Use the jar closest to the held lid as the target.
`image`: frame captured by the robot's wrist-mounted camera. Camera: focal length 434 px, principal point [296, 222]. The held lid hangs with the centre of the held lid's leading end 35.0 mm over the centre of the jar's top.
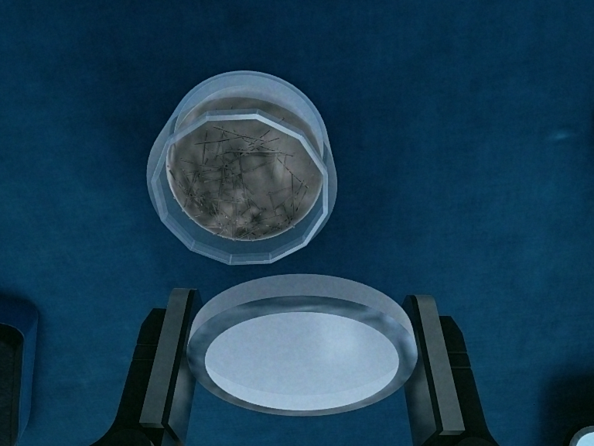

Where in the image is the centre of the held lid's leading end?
[301, 345]

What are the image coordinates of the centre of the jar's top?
[241, 198]

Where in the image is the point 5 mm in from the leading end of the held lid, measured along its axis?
[301, 361]

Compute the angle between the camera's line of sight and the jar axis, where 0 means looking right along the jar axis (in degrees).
32 deg

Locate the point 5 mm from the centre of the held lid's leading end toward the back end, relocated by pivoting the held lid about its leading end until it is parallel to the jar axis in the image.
[302, 359]

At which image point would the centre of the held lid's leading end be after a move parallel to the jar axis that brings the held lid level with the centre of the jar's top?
[298, 264]

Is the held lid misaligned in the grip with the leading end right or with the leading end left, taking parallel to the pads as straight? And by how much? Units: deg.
0 deg

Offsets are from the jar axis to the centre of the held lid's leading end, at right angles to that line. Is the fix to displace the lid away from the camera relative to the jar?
No

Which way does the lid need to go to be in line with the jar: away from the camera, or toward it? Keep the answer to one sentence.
It needs to go toward the camera.

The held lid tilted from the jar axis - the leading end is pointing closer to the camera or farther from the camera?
closer

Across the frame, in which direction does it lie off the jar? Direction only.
right

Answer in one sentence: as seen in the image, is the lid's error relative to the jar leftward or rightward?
Its error is rightward.
